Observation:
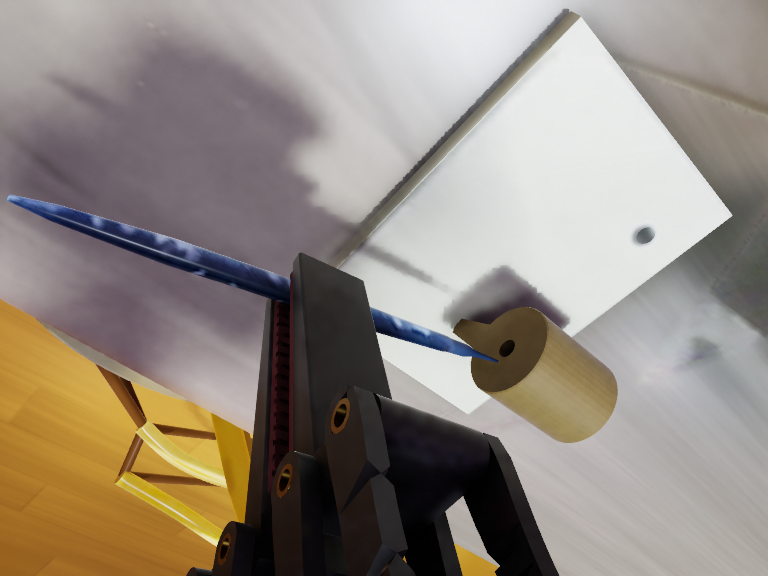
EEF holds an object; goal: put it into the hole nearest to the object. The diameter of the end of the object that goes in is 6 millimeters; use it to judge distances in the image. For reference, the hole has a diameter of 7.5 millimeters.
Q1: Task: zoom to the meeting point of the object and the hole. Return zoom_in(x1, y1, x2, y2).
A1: zoom_in(420, 310, 540, 430)
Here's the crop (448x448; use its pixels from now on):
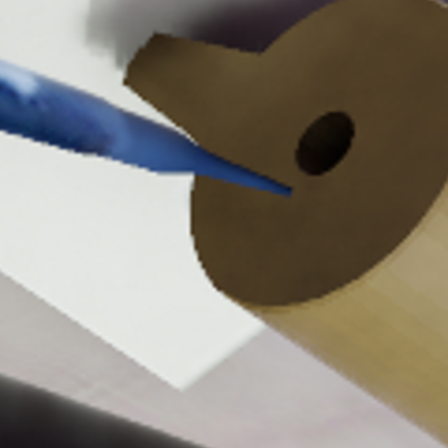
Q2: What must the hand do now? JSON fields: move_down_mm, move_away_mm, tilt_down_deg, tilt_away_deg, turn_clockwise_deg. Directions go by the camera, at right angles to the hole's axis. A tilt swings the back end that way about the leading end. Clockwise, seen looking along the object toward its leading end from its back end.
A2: {"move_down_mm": -6.1, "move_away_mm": 3.0, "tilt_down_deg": -13, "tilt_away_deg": 7, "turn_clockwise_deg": 0}
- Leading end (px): [289, 191]
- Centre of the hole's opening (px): [324, 143]
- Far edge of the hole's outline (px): [305, 129]
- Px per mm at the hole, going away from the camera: 6.2
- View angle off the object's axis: 46 deg
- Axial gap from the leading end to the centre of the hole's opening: 0.23 cm
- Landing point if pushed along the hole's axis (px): [303, 202]
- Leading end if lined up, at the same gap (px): [310, 132]
